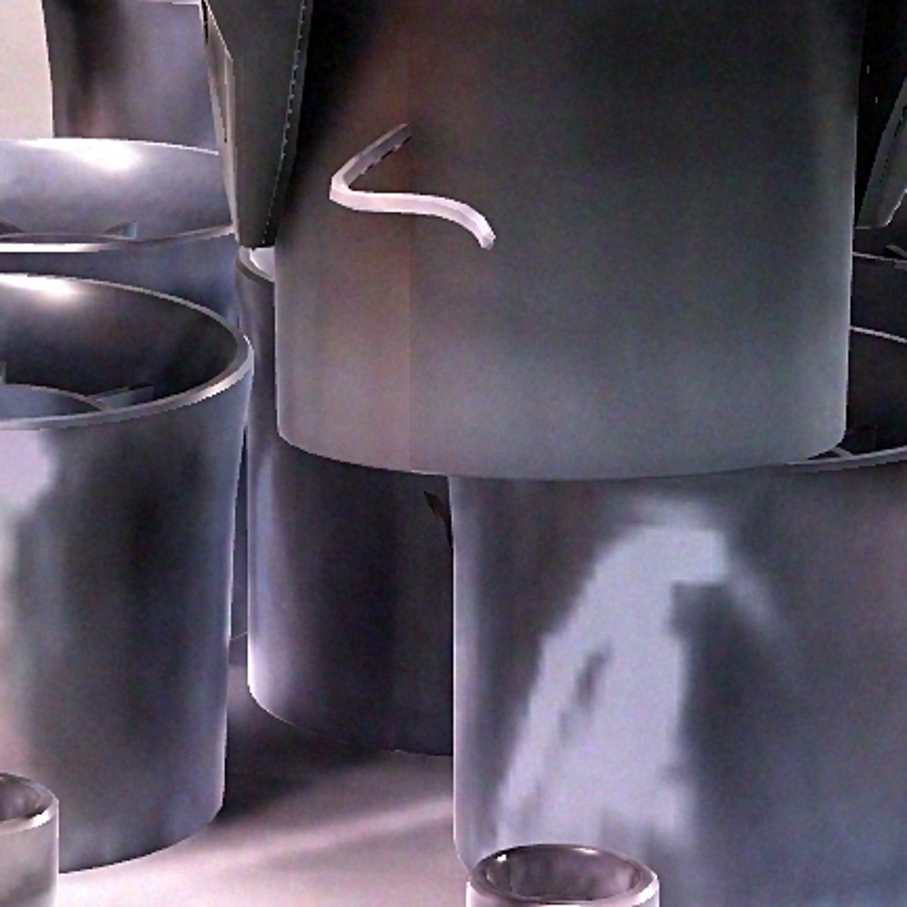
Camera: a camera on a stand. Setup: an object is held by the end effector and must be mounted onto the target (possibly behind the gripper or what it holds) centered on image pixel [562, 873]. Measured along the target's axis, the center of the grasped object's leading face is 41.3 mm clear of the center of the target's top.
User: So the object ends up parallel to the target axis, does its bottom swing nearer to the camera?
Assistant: no

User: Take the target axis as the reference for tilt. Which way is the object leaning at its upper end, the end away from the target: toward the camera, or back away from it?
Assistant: Back away from it

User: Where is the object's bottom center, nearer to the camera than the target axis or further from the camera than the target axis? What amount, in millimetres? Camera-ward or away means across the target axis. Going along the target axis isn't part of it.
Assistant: 5.6 mm further

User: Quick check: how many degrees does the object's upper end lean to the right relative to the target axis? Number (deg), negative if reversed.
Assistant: -1

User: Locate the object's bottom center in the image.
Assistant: (561, 430)

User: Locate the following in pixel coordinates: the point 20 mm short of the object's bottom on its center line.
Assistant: (562, 214)

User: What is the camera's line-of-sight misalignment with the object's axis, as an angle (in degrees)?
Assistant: 80

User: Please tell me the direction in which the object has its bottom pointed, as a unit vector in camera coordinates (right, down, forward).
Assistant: [-0.01, 0.98, 0.18]

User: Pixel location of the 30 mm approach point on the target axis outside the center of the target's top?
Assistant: (572, 566)

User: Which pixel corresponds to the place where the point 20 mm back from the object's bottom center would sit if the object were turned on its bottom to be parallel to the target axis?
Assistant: (567, 218)

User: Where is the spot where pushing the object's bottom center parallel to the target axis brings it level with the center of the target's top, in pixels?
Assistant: (547, 852)

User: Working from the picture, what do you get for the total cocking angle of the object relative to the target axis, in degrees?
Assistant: 6
